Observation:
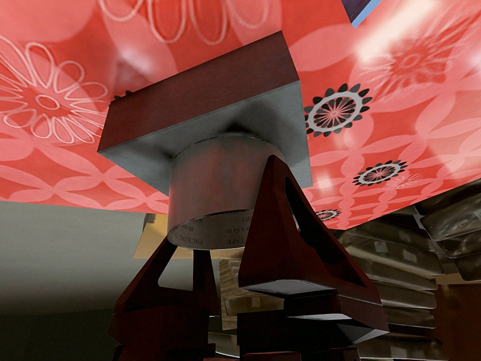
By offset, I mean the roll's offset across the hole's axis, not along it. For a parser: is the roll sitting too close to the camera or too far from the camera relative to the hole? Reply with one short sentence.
It is too close to the camera.
